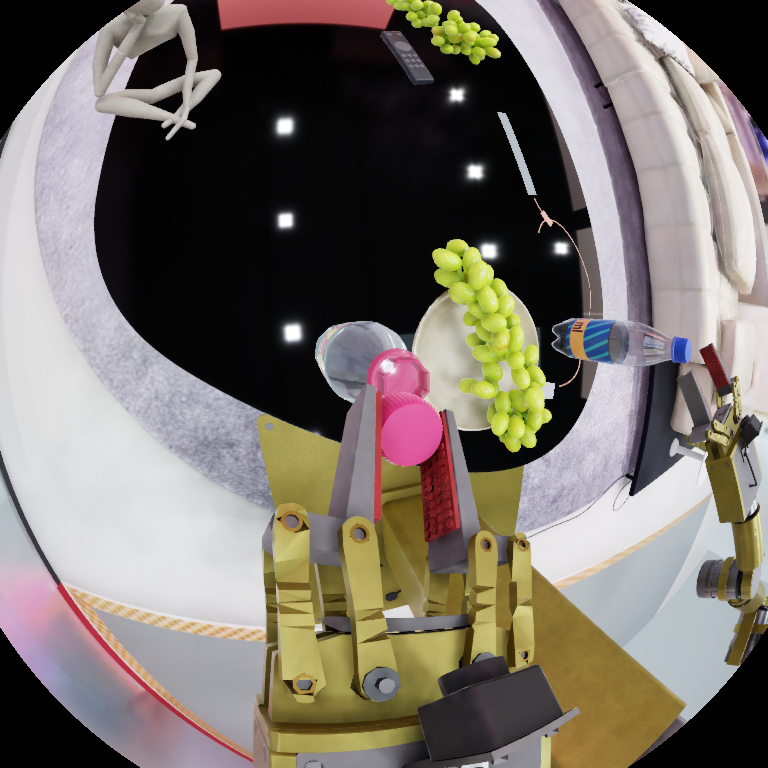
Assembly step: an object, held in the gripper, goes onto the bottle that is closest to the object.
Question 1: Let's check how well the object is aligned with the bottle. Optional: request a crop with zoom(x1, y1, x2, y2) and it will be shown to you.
zoom(300, 310, 480, 490)
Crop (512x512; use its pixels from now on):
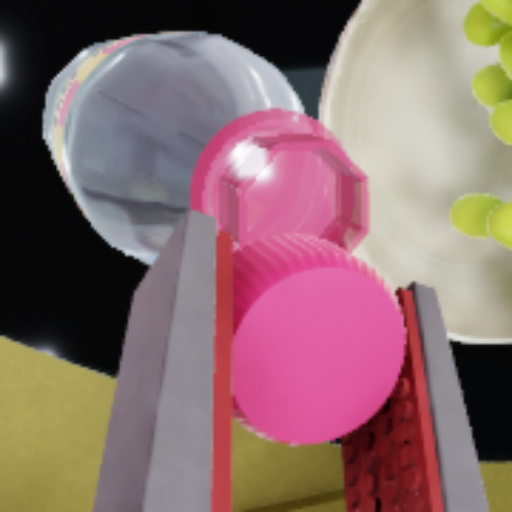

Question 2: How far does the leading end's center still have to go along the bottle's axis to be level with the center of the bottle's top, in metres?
0.0090 m

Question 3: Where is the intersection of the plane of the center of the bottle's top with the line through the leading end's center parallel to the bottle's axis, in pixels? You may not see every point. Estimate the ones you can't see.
(267, 309)

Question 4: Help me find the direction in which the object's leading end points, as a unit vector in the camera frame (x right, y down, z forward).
[-0.27, -0.18, 0.95]

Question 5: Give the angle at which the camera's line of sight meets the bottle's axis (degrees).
23

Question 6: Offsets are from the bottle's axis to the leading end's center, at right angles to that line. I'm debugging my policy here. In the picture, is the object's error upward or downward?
Downward

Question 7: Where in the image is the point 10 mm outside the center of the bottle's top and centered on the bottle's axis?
(327, 221)

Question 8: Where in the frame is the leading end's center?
(284, 325)

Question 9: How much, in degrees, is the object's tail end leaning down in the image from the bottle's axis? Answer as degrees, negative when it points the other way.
0

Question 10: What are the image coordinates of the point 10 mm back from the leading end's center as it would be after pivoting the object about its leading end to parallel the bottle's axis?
(305, 344)

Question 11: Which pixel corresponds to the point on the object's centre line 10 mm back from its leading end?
(305, 345)
